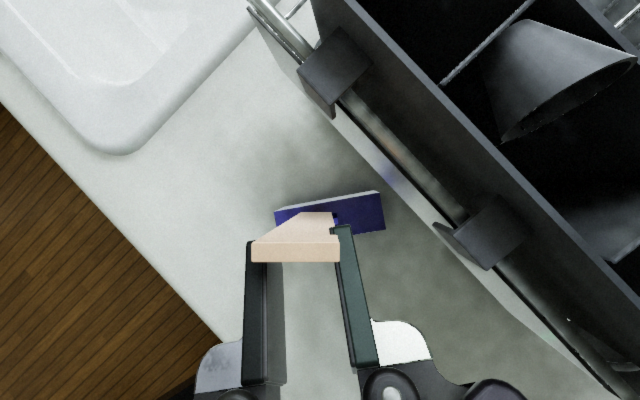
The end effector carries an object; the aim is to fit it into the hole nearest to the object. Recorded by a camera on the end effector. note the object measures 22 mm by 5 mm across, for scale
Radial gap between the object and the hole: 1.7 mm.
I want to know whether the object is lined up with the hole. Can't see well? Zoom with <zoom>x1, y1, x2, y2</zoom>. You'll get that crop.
<zoom>270, 160, 370, 260</zoom>
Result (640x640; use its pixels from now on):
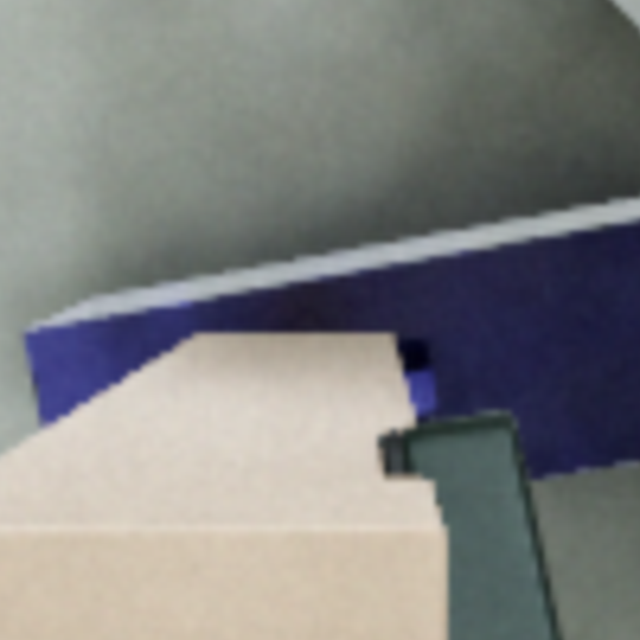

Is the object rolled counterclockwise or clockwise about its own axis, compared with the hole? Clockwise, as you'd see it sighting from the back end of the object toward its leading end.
Clockwise

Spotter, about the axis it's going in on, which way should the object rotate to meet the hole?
Counterclockwise

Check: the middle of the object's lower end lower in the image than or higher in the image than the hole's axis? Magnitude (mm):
Higher, 5 mm

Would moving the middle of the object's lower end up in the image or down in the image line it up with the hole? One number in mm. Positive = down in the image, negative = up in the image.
5

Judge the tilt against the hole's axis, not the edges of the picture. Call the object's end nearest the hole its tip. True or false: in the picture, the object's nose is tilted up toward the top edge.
False

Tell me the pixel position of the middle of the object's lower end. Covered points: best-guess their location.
(294, 355)

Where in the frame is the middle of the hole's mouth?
(322, 393)

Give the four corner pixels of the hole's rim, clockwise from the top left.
(206, 376), (425, 337), (438, 409), (220, 448)

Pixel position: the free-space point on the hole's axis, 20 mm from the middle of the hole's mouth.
(305, 421)

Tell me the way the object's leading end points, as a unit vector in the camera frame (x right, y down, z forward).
[0.02, -0.01, 1.00]

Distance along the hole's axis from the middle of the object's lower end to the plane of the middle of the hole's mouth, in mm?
Can't tell exactly when looking along the axis: roughly 0 to 17 mm. A side view would settle it.

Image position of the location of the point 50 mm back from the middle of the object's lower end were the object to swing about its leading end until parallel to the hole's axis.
(236, 430)

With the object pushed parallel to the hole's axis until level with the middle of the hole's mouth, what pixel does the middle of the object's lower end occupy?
(297, 351)

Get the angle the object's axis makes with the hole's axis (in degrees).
5 degrees
